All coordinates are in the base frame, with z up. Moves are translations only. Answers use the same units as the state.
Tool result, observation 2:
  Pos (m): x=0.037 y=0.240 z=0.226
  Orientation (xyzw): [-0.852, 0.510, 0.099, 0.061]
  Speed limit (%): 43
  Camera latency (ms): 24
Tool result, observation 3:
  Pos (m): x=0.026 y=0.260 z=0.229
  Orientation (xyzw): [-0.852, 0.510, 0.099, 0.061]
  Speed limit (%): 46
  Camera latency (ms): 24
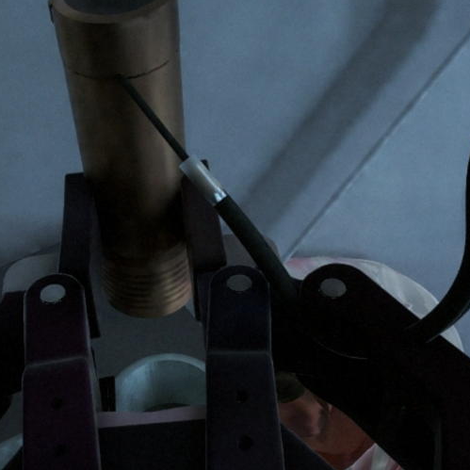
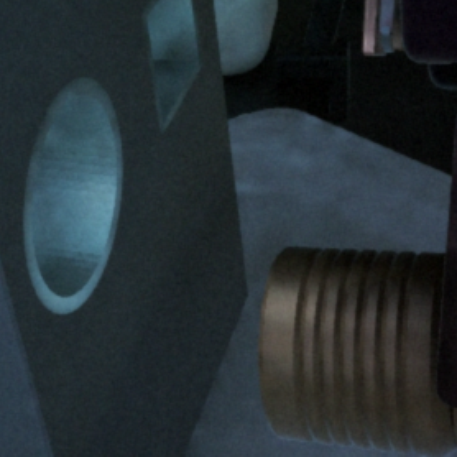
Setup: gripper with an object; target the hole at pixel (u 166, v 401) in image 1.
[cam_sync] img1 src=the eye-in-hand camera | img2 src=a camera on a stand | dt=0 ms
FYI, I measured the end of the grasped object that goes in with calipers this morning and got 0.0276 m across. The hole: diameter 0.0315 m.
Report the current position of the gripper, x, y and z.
x=0.026 y=0.260 z=0.229
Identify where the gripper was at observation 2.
x=0.037 y=0.240 z=0.226
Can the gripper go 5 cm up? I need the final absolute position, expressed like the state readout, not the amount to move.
x=0.026 y=0.260 z=0.279
